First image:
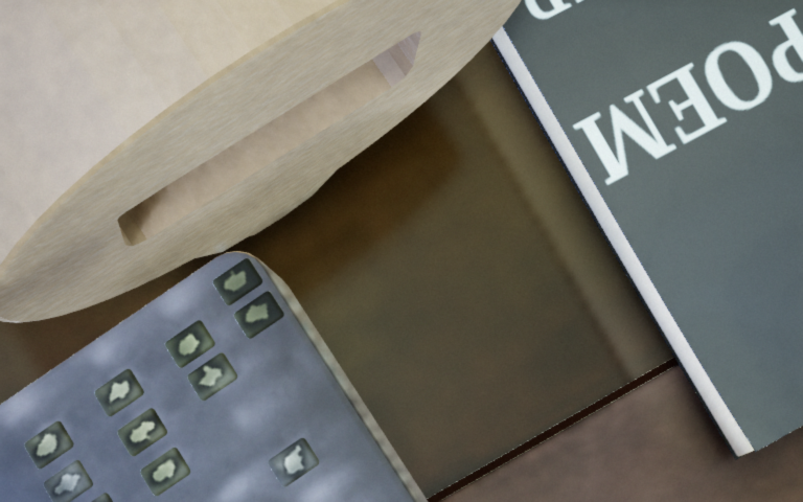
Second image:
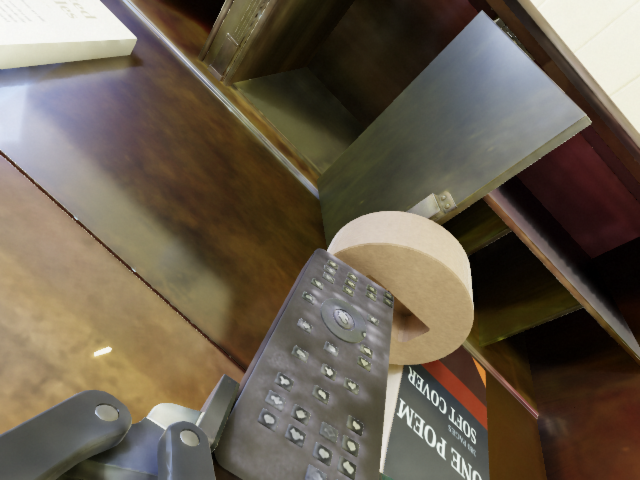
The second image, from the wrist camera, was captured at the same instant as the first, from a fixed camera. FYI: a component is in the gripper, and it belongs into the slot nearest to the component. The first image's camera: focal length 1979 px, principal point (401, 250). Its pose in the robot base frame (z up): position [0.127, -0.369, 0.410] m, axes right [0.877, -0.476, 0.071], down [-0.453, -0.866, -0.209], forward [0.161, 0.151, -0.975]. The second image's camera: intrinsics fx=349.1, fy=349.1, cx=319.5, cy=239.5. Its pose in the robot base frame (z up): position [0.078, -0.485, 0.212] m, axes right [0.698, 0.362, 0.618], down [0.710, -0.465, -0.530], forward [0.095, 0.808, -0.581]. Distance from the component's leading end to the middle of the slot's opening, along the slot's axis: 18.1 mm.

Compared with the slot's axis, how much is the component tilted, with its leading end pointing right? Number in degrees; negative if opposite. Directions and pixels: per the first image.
1
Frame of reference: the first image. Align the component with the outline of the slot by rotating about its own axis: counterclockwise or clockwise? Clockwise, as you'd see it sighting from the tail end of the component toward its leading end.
clockwise
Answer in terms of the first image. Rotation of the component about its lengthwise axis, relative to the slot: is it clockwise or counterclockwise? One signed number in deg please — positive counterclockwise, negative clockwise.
11
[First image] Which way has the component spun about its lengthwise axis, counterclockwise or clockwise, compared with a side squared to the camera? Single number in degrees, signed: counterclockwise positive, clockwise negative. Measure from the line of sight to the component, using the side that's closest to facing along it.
10
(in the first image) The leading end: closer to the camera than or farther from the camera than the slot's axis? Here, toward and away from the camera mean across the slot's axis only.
closer
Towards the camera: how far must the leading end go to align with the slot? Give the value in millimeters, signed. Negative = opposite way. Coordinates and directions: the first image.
-14.2
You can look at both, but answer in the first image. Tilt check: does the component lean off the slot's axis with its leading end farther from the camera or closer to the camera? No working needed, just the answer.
farther
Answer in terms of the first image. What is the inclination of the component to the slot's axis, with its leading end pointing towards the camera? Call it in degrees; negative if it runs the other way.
-7
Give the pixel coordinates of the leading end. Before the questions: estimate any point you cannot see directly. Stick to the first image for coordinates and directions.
(117, 346)
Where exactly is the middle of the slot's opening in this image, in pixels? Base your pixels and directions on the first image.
(271, 142)
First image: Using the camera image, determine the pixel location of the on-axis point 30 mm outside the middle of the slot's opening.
(364, 280)
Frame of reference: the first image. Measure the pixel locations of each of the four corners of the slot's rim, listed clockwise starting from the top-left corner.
(116, 216), (422, 27), (410, 75), (127, 251)
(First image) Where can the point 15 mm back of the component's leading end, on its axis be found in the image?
(162, 419)
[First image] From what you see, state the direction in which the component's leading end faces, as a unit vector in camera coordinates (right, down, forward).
[-0.54, -0.80, 0.26]
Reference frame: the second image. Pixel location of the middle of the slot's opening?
(386, 310)
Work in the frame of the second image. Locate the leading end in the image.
(347, 281)
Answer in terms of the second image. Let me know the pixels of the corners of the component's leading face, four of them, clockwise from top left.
(321, 246), (392, 293), (372, 314), (304, 270)
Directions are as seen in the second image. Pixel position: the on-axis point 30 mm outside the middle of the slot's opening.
(379, 342)
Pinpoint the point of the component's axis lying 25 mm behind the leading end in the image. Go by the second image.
(340, 305)
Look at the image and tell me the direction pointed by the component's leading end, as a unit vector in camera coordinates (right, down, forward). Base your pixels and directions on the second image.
[0.23, -0.44, 0.87]
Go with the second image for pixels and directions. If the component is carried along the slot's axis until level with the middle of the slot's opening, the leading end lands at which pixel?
(353, 265)
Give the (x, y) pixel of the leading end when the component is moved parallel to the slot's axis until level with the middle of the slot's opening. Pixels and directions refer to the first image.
(59, 257)
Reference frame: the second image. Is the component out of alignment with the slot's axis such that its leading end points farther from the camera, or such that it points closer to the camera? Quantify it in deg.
7° farther
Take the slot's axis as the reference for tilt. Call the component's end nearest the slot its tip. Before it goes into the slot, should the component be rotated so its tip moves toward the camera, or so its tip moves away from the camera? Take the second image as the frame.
It should be rotated so its tip moves toward the camera.
